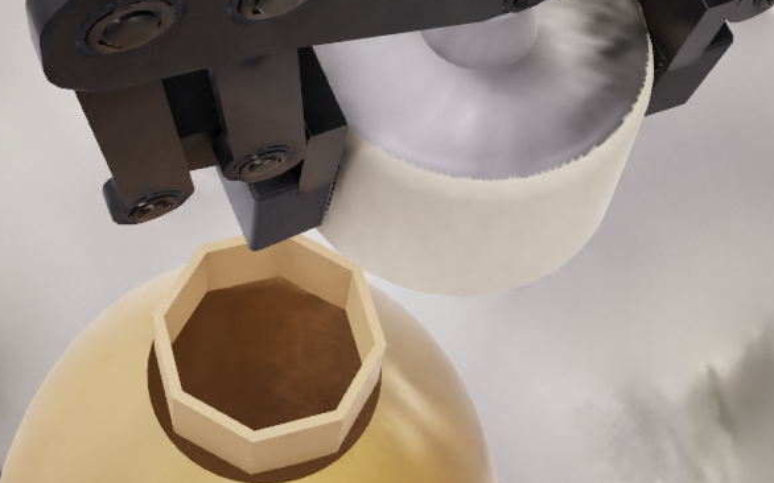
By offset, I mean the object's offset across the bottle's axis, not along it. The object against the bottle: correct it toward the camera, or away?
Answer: toward the camera
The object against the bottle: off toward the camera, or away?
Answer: away
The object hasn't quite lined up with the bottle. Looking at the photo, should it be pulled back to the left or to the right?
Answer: It should be pulled back to the left.
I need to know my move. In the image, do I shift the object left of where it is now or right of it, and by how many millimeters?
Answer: Left of it, 18.2 mm
